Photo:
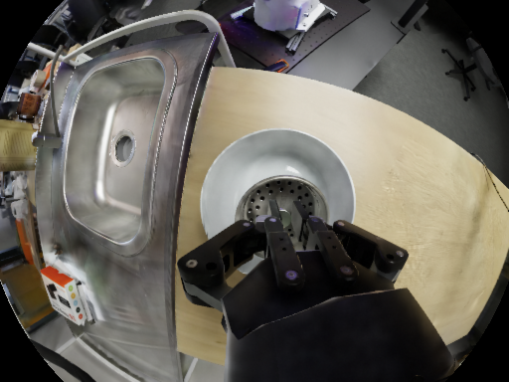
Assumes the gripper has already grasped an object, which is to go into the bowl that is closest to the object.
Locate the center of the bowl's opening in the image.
(279, 209)
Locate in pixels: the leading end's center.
(280, 211)
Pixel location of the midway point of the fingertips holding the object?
(283, 210)
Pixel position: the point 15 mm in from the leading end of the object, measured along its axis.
(282, 219)
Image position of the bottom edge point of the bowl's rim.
(276, 279)
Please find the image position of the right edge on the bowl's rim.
(354, 209)
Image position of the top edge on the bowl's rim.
(279, 128)
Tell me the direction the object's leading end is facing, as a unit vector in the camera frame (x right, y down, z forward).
[0.04, -0.33, 0.94]
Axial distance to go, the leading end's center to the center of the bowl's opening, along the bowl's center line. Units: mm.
Hard to tell when looking along the axis: about 23 to 44 mm. A look from the side would help.
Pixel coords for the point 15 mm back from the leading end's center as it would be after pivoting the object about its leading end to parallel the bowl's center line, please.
(281, 215)
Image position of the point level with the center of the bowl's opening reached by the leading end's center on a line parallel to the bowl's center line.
(279, 206)
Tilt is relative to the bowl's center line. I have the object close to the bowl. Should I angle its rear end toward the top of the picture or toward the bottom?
Top
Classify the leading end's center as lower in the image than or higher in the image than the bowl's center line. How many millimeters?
3.0 mm higher
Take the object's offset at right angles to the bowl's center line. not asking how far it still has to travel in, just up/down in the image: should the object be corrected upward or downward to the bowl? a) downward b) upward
a
